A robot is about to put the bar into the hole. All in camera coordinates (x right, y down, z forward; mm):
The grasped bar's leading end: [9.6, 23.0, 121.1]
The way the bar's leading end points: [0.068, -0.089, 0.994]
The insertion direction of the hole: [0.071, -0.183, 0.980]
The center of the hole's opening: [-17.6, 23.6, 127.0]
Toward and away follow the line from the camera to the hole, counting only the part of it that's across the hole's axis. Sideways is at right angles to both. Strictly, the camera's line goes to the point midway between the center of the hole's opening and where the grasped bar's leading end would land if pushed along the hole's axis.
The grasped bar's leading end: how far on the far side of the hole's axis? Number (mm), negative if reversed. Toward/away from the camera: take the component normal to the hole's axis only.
-9

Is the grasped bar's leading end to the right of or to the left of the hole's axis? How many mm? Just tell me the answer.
right, 26 mm

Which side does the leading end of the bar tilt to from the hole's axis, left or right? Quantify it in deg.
right, 1.3°

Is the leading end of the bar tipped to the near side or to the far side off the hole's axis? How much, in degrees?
far side, 5.3°
